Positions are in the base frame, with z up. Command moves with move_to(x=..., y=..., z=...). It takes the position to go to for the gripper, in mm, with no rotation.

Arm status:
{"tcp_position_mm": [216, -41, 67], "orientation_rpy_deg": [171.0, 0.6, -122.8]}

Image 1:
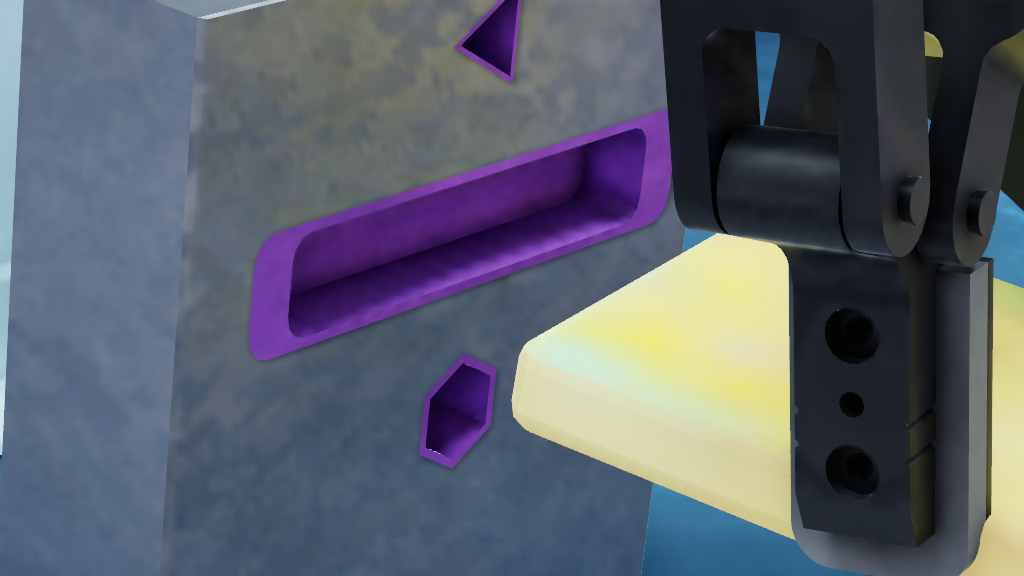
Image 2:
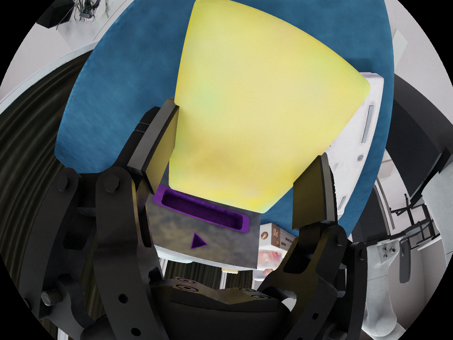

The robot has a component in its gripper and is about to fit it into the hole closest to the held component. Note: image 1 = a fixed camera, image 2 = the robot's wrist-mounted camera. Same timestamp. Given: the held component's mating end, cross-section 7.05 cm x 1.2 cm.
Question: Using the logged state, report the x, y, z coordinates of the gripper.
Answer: [216, -41, 67]
